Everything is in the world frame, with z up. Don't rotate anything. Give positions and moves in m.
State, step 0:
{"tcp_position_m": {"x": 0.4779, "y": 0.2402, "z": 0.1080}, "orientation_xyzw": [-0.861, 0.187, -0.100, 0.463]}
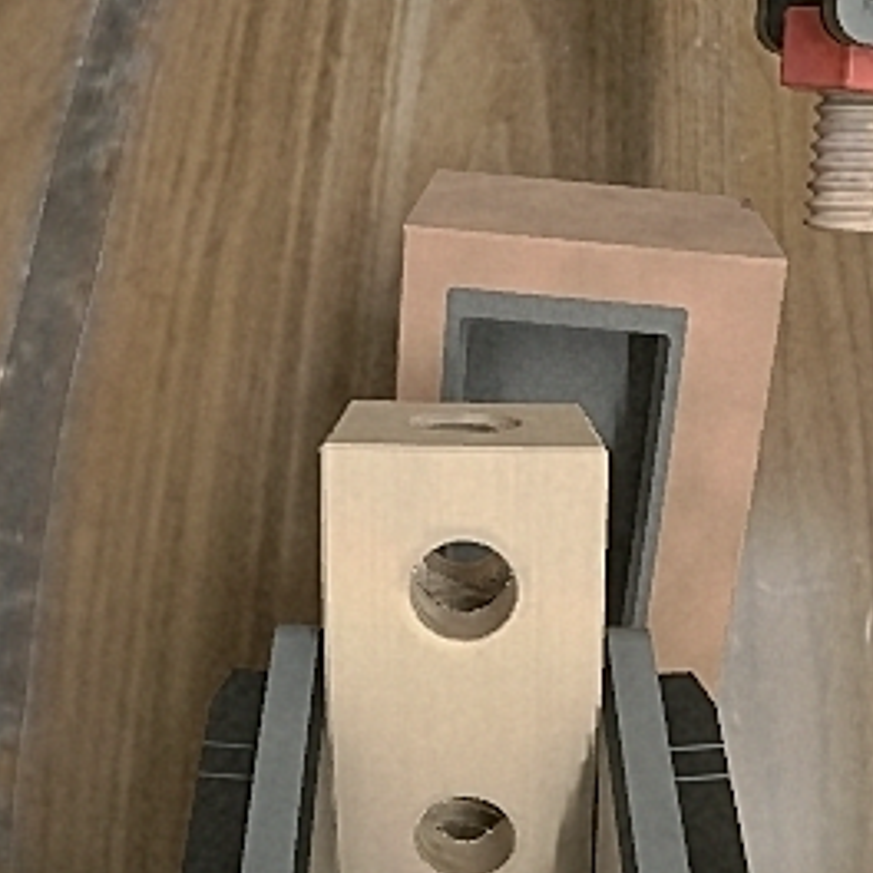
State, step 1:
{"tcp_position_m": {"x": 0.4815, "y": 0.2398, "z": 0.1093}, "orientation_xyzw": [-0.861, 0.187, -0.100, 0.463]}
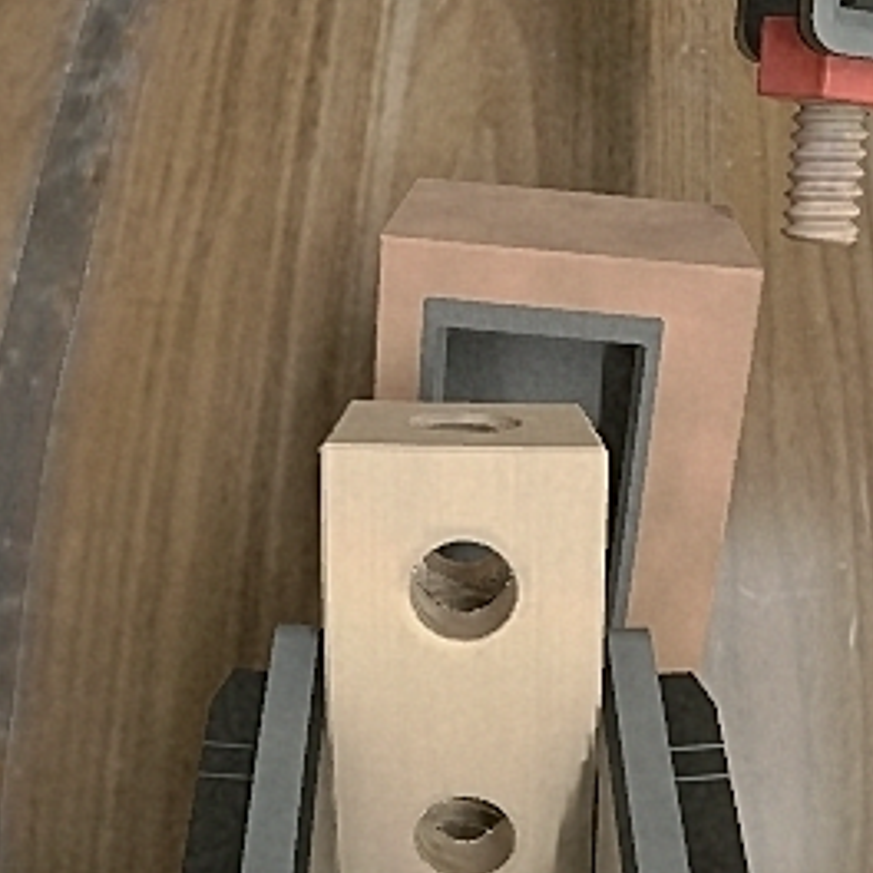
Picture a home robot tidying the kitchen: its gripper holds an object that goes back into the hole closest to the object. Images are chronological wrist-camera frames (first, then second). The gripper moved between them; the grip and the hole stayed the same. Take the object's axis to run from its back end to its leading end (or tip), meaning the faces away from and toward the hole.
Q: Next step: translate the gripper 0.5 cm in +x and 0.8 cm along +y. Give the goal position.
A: {"x": 0.4865, "y": 0.2478, "z": 0.1093}

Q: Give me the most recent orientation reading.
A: [-0.861, 0.187, -0.100, 0.463]
